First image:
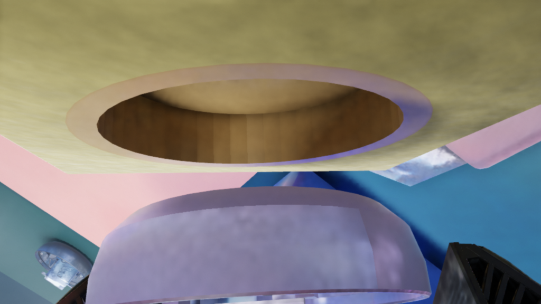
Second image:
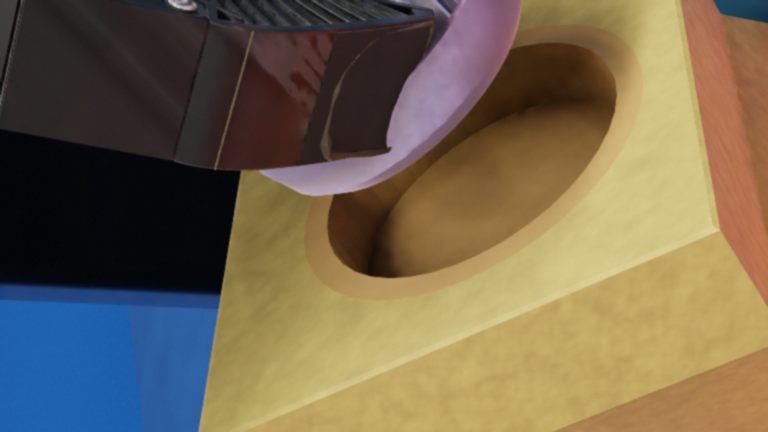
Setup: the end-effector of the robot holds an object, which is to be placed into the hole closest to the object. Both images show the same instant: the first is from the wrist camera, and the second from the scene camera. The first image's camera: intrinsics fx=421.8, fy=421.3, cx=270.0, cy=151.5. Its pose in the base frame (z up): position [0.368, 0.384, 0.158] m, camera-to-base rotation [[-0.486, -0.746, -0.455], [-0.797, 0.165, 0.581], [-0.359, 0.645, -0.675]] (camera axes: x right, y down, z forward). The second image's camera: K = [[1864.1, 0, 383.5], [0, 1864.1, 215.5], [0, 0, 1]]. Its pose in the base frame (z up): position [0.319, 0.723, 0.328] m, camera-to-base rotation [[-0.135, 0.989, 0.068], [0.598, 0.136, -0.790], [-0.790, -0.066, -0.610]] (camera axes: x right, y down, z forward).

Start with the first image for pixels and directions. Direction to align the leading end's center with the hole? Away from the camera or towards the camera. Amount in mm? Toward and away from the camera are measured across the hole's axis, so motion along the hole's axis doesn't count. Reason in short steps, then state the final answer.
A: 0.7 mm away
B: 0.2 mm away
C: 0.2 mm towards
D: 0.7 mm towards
The first image: leading end at (257, 226), hole at (253, 135)
The second image: leading end at (411, 81), hole at (467, 155)
Let g be the gap along the axis, d the offset away from the first image's camera, and s the offset to the right in the first image
s ≈ 0.4 mm
In the first image it looks 19.4 mm out along the axis: 0.97 g + 0.26 d = 19.4
In the second image it looks -0.6 mm across the axis (right is positive): 0.98 d + 0.2 s = -0.6
Solving: g = 20.2 mm, d = -0.7 mm
Answer: A
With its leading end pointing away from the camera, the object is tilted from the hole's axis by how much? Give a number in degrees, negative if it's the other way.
10
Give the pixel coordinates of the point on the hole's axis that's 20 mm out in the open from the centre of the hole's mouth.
(256, 225)
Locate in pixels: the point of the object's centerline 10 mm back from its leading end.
(259, 275)
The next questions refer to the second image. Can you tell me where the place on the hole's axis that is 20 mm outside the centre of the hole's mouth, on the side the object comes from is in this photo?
(416, 81)
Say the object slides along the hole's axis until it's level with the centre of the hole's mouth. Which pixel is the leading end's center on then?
(464, 156)
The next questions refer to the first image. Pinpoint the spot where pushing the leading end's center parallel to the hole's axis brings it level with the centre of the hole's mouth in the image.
(254, 134)
